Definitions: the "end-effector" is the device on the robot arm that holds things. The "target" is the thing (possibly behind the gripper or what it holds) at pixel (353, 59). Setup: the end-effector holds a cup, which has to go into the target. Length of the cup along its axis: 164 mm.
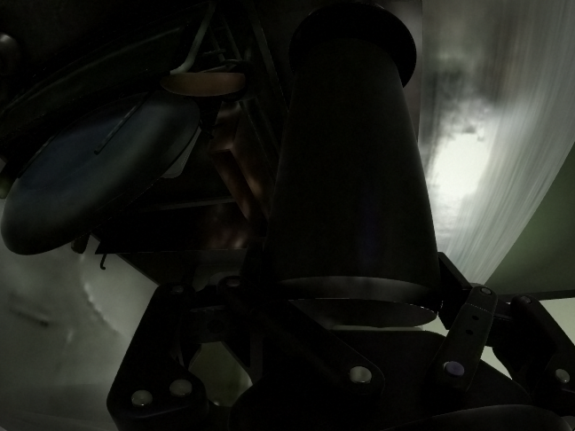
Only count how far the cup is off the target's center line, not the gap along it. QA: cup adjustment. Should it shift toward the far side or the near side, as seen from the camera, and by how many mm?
Near side, 13.6 mm

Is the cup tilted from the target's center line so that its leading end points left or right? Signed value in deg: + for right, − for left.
1

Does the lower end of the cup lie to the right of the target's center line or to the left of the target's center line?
Left

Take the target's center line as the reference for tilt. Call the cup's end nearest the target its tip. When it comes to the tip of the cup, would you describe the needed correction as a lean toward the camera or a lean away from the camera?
Away

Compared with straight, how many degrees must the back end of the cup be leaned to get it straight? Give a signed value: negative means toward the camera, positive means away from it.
-5°
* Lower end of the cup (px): [347, 79]
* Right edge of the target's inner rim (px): [413, 57]
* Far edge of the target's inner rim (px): [358, 106]
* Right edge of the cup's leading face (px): [398, 77]
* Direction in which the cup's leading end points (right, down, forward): [0.09, -0.93, 0.35]
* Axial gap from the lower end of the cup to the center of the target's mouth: 4.0 mm
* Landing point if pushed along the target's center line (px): [346, 76]
